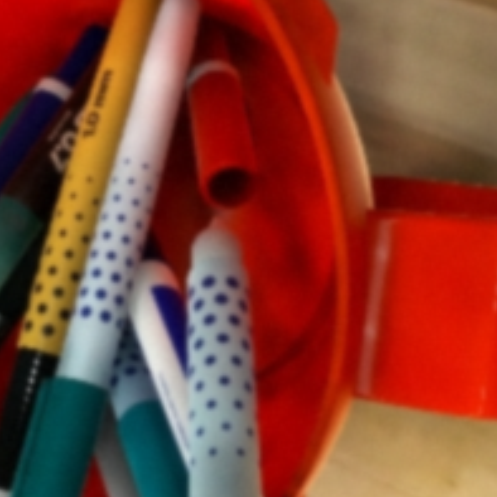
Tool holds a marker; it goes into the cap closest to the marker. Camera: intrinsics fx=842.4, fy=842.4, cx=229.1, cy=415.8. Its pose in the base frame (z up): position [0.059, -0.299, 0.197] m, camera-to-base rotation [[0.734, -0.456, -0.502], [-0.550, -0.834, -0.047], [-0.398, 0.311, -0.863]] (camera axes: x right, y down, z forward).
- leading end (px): [216, 218]
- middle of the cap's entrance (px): [231, 187]
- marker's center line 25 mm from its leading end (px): [219, 324]
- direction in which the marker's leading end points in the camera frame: [-0.03, -0.81, 0.59]
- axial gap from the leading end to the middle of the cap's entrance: 15.1 mm
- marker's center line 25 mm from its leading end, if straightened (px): [231, 324]
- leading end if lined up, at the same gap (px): [240, 241]
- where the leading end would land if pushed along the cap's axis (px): [208, 163]
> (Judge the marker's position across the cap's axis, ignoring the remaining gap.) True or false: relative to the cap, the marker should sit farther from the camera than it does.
True
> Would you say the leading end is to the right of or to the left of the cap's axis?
left
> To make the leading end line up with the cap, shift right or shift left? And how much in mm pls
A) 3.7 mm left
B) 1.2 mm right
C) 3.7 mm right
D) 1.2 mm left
C
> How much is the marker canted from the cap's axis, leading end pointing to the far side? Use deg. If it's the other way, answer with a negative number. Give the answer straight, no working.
1
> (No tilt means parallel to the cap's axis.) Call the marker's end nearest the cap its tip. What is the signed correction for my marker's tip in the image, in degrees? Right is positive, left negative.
-4°
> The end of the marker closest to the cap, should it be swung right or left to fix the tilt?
It should be swung left.
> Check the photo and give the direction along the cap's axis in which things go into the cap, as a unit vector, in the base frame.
[0.00, 0.71, -0.71]
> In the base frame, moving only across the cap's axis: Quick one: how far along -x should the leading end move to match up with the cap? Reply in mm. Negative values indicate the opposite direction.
0.6
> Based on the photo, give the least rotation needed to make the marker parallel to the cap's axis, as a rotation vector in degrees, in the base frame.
[3, 2, 2]
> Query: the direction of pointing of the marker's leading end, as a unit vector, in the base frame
[0.05, 0.67, -0.74]
